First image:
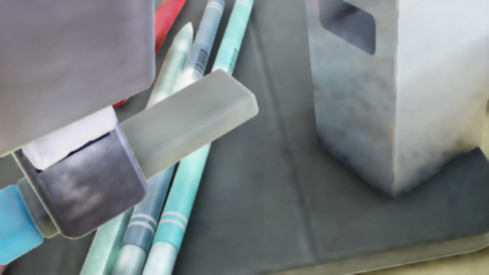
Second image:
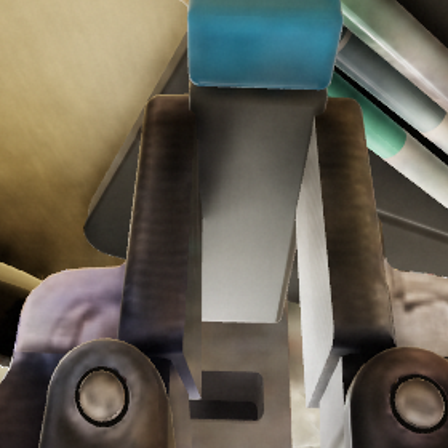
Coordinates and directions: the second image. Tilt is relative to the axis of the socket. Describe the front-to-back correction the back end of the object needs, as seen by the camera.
Leaning toward the camera

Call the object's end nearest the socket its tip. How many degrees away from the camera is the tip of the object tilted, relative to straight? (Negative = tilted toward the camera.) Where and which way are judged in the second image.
-5°

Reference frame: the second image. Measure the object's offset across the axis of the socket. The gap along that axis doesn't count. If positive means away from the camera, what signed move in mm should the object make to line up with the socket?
-8 mm

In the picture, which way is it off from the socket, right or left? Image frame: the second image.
right

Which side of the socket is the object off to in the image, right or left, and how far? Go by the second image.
Right, 4 mm
